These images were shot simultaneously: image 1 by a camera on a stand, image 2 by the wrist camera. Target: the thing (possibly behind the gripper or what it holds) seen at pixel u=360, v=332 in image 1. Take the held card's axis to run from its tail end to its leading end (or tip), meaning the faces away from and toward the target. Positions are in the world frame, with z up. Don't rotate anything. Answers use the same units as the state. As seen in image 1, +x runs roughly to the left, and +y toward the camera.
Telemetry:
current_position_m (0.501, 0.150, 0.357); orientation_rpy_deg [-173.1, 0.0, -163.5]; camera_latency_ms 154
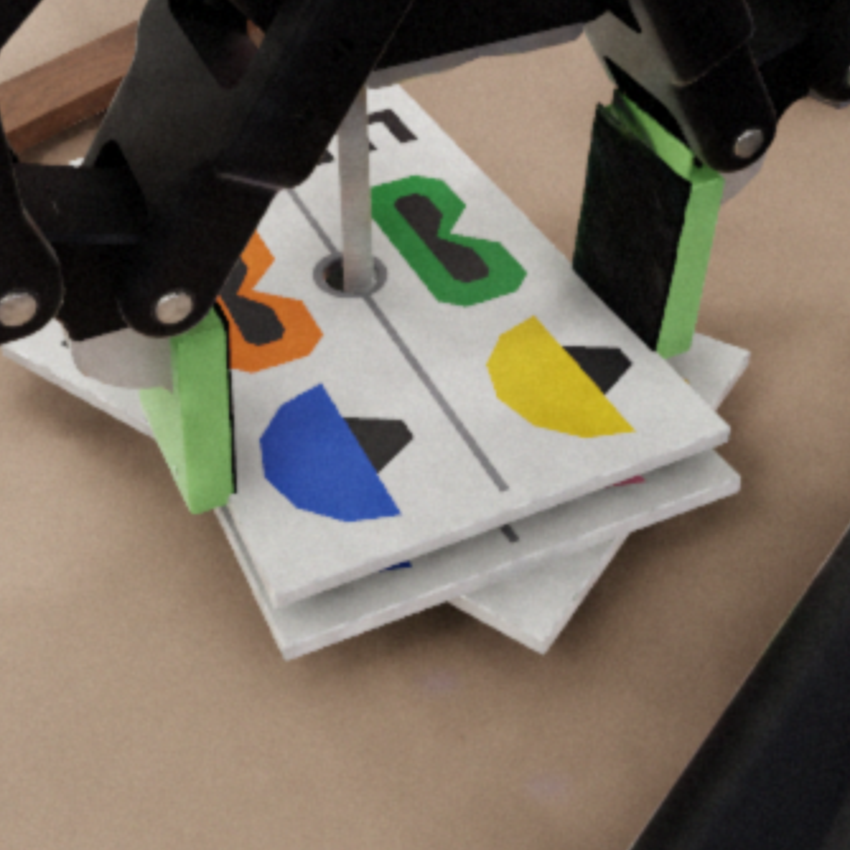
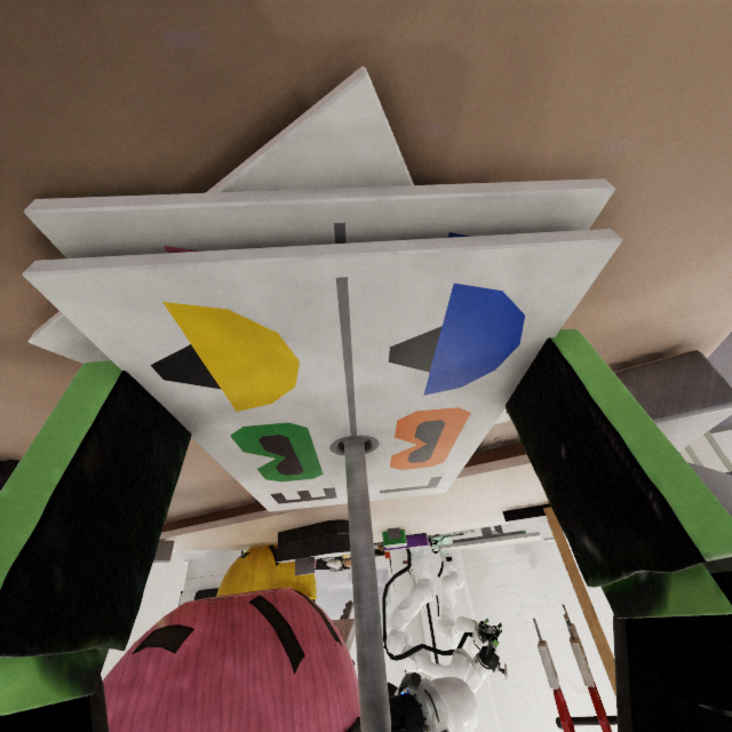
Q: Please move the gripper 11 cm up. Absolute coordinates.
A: (0.501, 0.150, 0.467)

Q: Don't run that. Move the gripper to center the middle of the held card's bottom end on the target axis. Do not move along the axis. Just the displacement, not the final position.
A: (-0.001, 0.003, 0.000)
